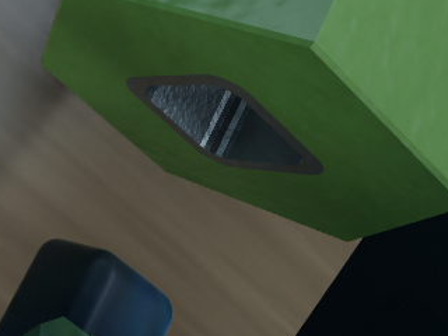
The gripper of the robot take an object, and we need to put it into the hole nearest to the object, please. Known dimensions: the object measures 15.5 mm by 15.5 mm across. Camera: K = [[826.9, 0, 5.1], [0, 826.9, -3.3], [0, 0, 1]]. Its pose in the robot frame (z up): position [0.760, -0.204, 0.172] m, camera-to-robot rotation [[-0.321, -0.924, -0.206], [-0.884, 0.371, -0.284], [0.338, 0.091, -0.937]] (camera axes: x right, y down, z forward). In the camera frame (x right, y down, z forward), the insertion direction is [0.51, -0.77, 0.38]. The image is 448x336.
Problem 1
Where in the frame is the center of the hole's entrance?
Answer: (220, 124)

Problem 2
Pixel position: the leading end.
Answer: (112, 265)

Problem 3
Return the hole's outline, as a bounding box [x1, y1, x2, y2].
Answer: [134, 84, 313, 167]

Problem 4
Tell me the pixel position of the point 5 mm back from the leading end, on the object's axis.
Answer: (95, 299)

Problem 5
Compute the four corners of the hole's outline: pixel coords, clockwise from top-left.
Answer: (134, 86), (226, 84), (313, 167), (214, 158)

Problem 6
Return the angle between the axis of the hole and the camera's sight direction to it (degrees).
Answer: 68

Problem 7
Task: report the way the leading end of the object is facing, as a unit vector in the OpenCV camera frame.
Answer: [0.50, -0.77, 0.40]

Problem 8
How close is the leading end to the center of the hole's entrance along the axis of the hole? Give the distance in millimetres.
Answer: 27 mm

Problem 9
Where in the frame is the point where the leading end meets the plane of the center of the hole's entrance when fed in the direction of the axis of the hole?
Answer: (197, 100)

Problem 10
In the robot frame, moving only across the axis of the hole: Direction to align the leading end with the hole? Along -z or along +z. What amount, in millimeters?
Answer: 1 mm -z

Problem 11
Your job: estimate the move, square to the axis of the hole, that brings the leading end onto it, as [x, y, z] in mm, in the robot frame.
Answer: [-5.6, -2.9, -0.9]

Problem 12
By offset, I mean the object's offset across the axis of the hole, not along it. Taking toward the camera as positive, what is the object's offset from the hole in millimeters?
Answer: 5 mm

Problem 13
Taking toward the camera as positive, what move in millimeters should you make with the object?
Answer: -5 mm

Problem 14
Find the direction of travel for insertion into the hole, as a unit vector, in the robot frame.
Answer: [0.47, -0.84, -0.26]
